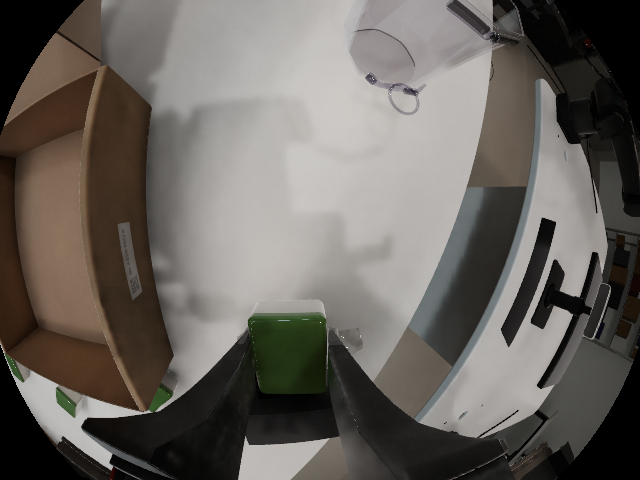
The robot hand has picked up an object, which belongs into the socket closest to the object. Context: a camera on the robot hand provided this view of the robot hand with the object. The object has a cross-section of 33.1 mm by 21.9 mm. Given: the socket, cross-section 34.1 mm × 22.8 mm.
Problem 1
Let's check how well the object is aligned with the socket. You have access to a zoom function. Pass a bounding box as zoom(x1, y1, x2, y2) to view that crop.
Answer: zoom(180, 250, 380, 450)
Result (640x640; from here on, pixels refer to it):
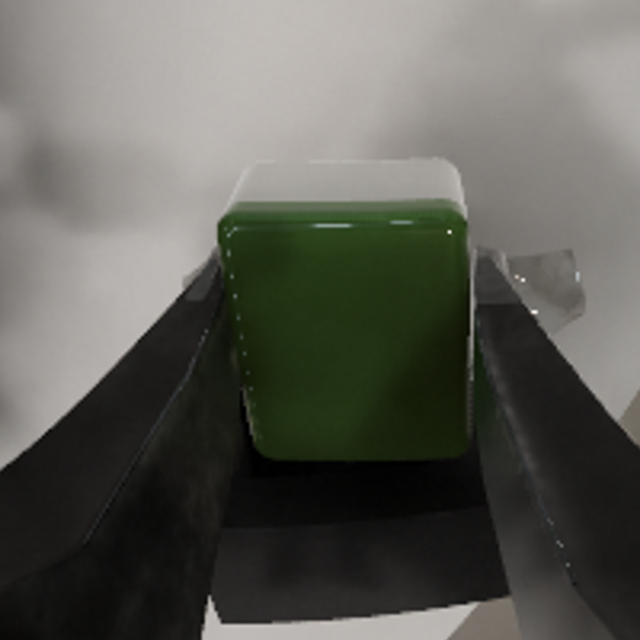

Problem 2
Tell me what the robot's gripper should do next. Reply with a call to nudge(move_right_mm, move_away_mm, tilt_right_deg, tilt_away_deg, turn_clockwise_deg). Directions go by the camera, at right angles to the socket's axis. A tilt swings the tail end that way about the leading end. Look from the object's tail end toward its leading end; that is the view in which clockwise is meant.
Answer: nudge(-5.6, 6.6, 1, -3, -8)

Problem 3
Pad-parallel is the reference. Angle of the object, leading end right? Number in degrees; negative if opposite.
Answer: -1

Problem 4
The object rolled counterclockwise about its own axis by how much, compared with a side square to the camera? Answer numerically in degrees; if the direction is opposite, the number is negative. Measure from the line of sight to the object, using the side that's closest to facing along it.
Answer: -6
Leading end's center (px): (364,422)
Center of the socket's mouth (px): (332,427)
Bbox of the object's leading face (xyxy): [258, 380, 469, 464]
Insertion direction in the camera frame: [0.00, 0.99, 0.17]
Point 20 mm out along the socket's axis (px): (322,342)
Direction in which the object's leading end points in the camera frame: [0.02, 0.99, 0.12]
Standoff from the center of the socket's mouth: 7.1 mm
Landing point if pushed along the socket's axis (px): (367,450)
